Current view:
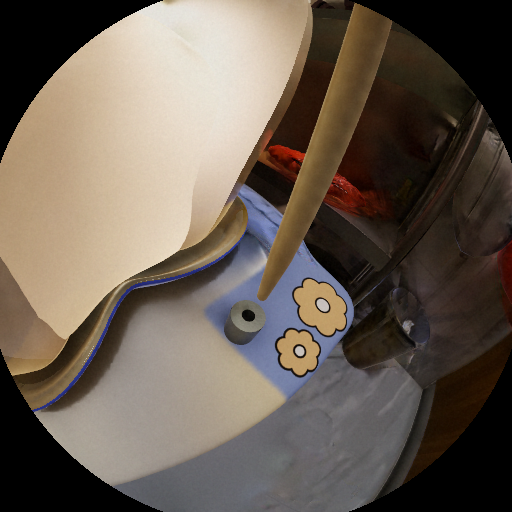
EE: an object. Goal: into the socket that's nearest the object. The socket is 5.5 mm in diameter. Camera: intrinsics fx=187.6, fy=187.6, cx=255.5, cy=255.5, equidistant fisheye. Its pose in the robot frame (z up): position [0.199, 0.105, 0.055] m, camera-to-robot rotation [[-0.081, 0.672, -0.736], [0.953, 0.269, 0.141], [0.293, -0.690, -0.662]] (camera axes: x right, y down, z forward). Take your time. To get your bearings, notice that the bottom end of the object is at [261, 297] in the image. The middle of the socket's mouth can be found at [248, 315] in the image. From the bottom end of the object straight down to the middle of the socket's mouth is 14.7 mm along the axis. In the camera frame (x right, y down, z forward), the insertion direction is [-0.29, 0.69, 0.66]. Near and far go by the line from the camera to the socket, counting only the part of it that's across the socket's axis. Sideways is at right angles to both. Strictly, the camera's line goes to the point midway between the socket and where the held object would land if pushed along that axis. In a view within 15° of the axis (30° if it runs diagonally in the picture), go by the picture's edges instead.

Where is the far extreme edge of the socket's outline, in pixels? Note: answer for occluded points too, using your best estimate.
[251, 310]
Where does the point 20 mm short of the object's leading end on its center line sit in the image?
[278, 260]
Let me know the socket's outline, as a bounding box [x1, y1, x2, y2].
[241, 309, 255, 321]
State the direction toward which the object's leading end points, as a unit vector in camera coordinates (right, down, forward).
[-0.20, 0.64, 0.74]
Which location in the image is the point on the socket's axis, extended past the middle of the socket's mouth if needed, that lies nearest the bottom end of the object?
[259, 296]
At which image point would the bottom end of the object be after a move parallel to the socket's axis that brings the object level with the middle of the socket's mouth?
[249, 316]
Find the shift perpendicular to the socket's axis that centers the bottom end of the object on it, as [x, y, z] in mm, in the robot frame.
[-0.3, -0.6, 0.0]
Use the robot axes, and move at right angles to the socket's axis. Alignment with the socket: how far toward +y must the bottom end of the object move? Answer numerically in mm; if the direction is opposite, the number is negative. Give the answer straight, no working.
-0.6
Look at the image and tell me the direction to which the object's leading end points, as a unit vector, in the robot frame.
[-0.10, 0.09, -0.99]
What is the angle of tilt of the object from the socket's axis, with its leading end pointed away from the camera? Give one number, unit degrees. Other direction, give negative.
+7
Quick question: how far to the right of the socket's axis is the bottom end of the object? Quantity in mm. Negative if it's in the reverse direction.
+0.7
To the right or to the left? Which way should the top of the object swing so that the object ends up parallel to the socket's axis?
Right
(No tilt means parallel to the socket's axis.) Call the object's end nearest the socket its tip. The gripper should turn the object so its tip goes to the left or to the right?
So the tip goes to the left.
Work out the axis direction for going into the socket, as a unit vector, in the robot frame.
[0.00, 0.00, -1.00]
